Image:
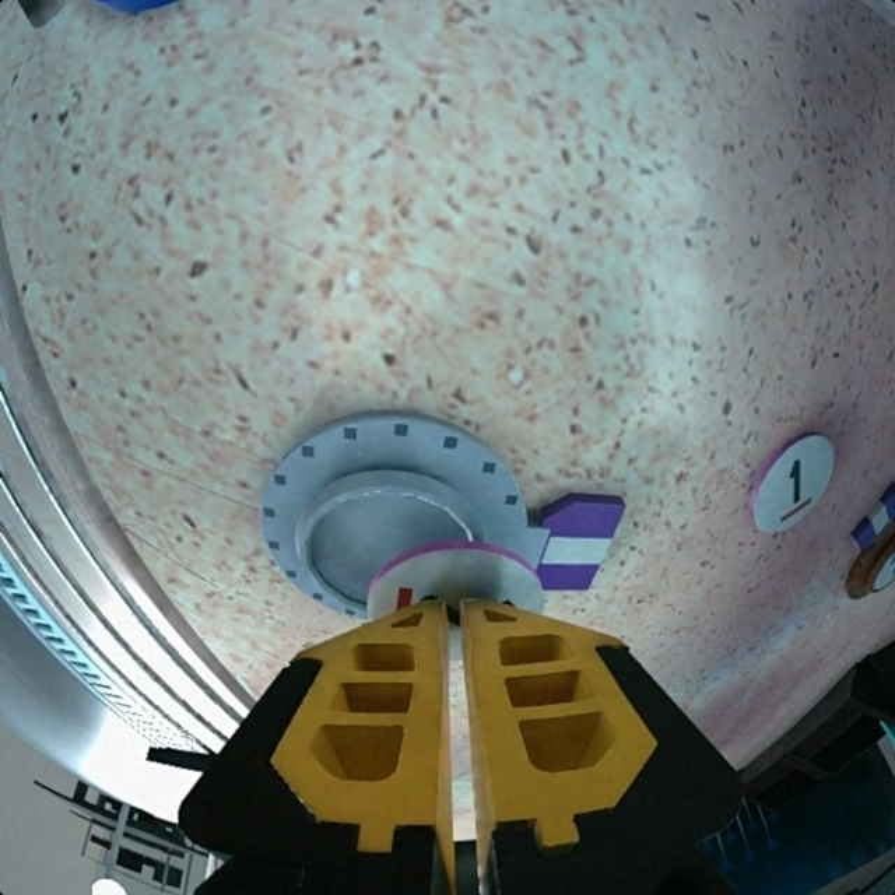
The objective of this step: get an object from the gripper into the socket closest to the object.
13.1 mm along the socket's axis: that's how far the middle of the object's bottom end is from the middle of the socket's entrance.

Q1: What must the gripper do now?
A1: Move the object 16 mm left and 1 mm to the near side. Then push it straight in.
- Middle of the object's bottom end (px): [455, 603]
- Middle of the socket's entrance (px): [390, 561]
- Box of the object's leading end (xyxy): [368, 539, 541, 651]
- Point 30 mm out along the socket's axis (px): [384, 663]
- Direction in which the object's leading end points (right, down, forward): [-0.04, -0.49, 0.87]
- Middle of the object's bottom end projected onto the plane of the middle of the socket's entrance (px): [452, 563]
